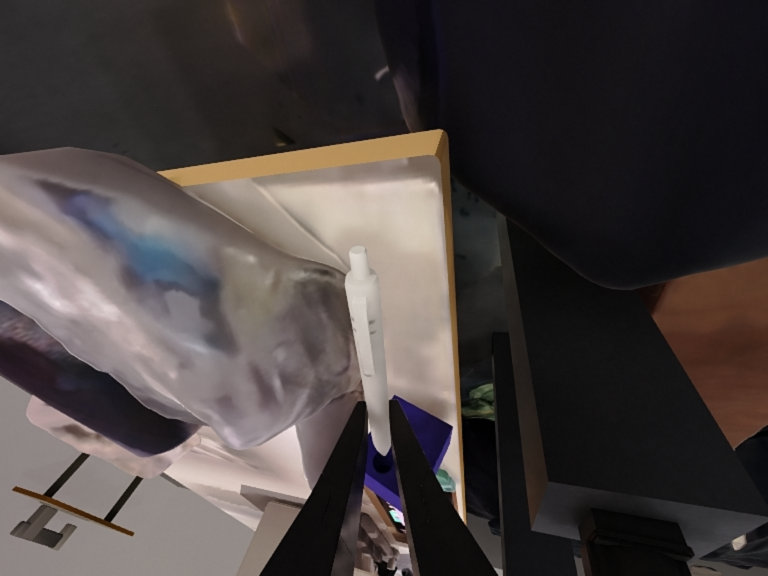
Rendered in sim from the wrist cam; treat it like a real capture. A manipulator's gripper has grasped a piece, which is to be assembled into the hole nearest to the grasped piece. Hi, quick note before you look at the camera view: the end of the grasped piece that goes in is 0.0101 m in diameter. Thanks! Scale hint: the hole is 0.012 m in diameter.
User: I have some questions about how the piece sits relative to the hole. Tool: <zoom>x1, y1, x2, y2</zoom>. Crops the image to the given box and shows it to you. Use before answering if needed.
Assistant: <zoom>330, 410, 430, 510</zoom>
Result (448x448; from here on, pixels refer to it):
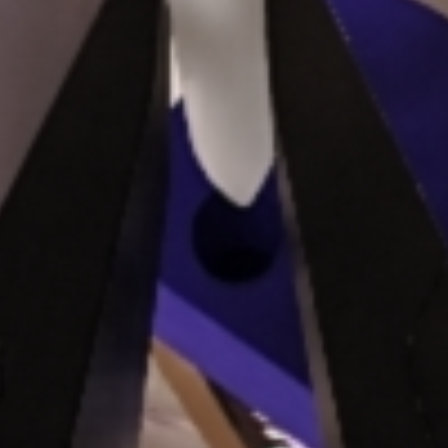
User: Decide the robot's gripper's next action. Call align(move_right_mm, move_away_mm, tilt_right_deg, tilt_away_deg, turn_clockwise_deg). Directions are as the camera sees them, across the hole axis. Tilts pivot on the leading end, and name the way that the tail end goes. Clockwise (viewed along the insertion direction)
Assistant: align(-1.5, -0.1, 0, 1, 0)
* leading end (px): [244, 204]
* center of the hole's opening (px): [236, 232]
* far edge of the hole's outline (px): [229, 185]
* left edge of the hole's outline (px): [191, 241]
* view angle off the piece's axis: 20 degrees
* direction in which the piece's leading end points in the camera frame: [0.05, 0.75, 0.66]
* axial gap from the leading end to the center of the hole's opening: 8.3 mm
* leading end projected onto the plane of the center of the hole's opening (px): [247, 230]
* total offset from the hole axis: 1.5 mm
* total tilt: 1 degree
